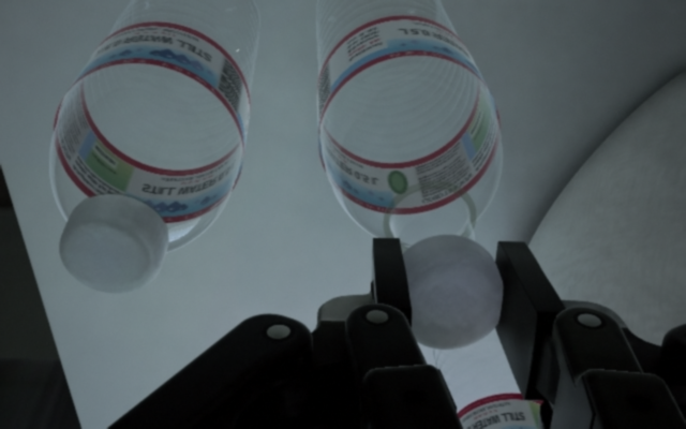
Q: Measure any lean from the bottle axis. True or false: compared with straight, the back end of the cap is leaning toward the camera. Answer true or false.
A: true
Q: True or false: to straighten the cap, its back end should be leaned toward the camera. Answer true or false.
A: false
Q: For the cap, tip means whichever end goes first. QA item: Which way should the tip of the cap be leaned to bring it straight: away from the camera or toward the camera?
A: The tip should be leaned 14° toward the camera.
